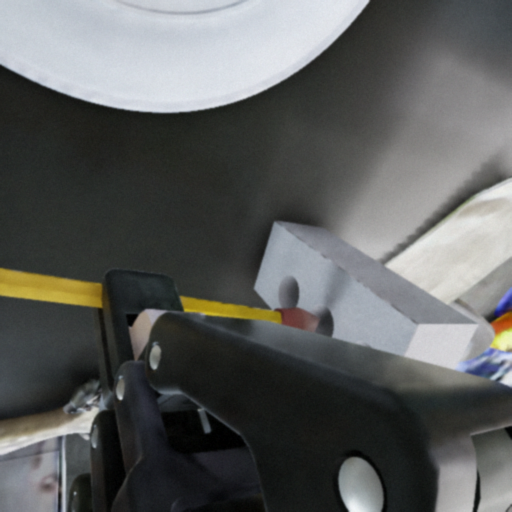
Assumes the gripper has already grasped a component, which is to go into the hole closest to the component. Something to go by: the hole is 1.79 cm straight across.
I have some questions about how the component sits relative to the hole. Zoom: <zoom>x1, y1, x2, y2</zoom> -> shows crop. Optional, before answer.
<zoom>210, 230, 380, 400</zoom>
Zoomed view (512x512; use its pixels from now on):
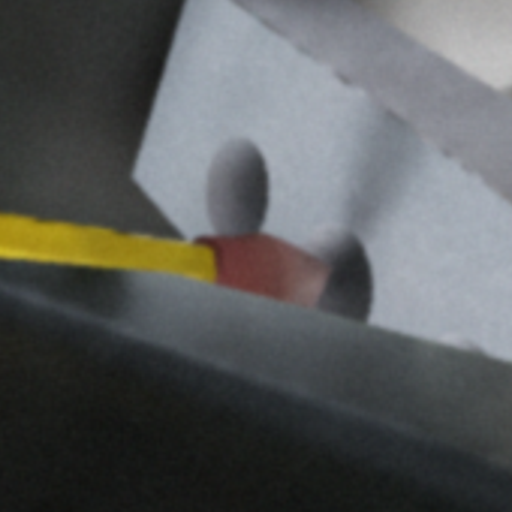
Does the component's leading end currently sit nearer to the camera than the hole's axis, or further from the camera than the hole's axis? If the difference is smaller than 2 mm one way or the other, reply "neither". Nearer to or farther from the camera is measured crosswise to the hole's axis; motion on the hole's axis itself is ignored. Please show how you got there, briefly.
Leading end at (319, 287), hole at (330, 285)
Gap along the axis ≈ 2.4 mm
Pushed straight in, it lands at (332, 287)
Its miss has a component of 1.7 px nearer to the camera
Scale that way ≈ 4.5 px/mm
Offset = 1.7 / 4.5 = 0.4 mm
Answer: neither
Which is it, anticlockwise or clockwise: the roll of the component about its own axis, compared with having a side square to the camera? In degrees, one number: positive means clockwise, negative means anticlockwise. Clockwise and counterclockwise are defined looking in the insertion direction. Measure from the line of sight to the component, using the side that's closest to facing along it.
+28
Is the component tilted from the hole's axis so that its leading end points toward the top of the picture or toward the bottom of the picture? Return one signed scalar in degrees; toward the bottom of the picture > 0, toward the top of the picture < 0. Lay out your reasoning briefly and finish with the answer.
Leading end at (319, 287)
30 mm back along its center line: (146, 264)
If it were straight, that would be at (134, 287)
The difference has a component of 23.6 px toward the top of the picture
At about 7.95 px/mm, that's 23.6 / 7.95 = 3.0 mm
Its tail end leans asin(3.0 / 30) = 6° that way, so its leading end points toward the bottom of the picture
Answer: +6
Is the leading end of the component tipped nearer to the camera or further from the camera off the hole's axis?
further
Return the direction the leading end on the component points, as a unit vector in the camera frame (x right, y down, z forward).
[0.82, 0.20, 0.54]
